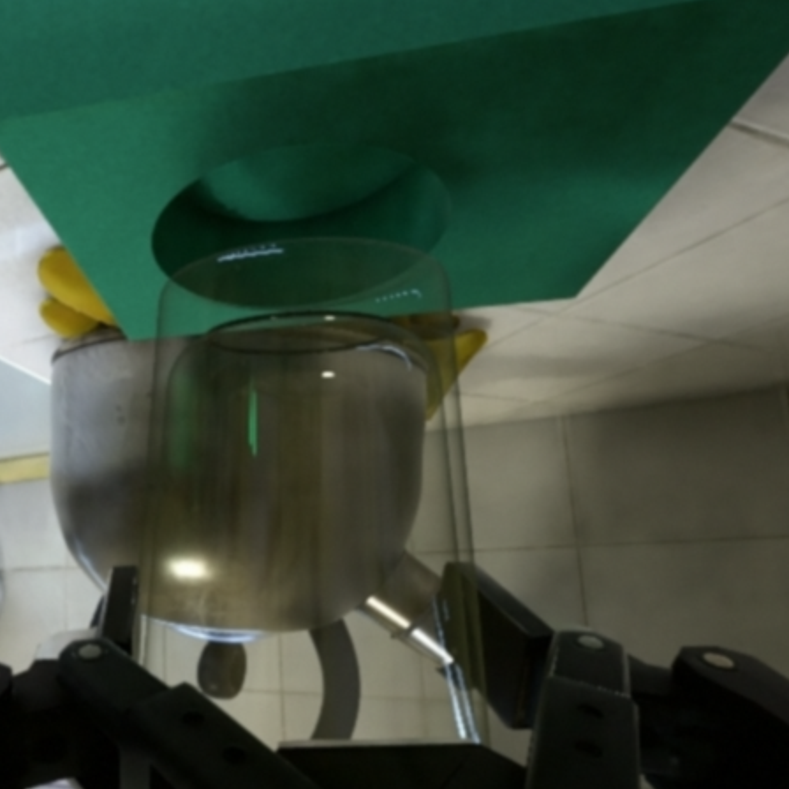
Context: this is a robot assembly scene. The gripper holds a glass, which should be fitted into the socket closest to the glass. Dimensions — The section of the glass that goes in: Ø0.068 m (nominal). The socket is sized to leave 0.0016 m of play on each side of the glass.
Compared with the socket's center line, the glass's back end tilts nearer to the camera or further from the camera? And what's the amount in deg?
11° further
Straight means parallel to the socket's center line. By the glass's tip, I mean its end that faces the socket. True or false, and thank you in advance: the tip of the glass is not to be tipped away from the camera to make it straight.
False
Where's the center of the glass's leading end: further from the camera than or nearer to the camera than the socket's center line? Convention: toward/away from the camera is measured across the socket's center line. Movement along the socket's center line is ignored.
nearer
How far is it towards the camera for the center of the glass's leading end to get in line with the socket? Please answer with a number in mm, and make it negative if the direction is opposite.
-9.9
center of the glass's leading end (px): (297, 280)
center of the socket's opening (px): (294, 243)
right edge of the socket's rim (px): (448, 224)
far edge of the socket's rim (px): (297, 306)
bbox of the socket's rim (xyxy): [151, 143, 451, 307]
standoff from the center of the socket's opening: 15.1 mm
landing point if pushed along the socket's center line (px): (294, 220)
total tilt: 11°
